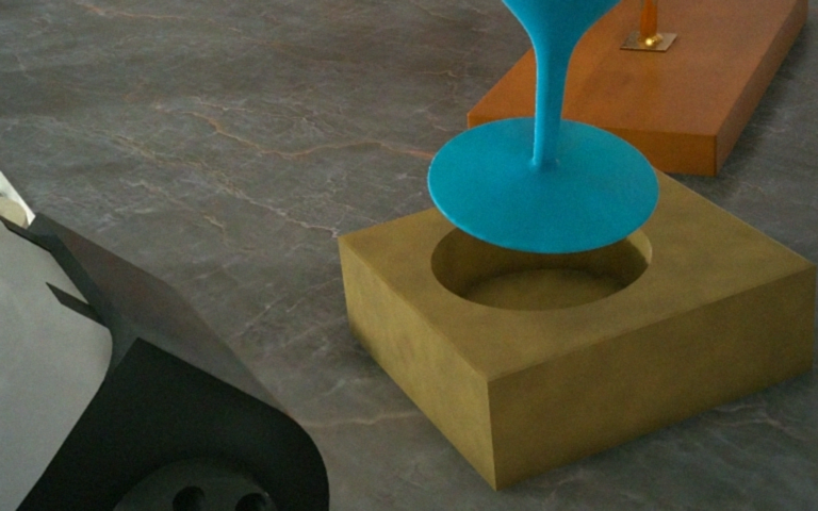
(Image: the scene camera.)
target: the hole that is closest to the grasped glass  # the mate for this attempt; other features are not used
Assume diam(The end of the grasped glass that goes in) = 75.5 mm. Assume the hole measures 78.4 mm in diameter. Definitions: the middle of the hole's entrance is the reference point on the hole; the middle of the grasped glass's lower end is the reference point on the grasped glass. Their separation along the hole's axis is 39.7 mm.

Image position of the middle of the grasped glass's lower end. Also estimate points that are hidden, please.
[542, 183]
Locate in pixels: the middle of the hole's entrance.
[540, 254]
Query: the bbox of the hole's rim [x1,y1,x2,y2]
[431, 204, 651, 310]
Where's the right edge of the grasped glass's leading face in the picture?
[658, 186]
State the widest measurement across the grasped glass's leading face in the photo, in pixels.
231
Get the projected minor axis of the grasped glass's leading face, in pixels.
133
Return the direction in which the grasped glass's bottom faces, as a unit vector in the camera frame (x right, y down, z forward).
[-0.01, 0.78, 0.62]
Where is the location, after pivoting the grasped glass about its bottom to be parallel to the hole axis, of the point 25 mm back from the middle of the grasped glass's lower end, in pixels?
[538, 113]
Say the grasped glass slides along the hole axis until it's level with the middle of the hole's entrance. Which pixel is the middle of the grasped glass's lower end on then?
[548, 287]
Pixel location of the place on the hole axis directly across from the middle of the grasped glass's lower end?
[534, 152]
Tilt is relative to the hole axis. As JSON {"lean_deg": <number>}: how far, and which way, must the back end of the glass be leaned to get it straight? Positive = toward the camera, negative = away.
{"lean_deg": -10}
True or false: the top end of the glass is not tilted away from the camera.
True
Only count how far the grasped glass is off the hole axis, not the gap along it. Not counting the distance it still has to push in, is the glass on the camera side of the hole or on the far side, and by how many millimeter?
On the camera side, 24.5 mm.
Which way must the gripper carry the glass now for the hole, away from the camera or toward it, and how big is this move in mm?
Away from the camera, 24.5 mm.
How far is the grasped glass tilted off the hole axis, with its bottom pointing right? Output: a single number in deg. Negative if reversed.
-6
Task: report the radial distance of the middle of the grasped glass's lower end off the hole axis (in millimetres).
24.6
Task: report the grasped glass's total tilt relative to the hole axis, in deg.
12
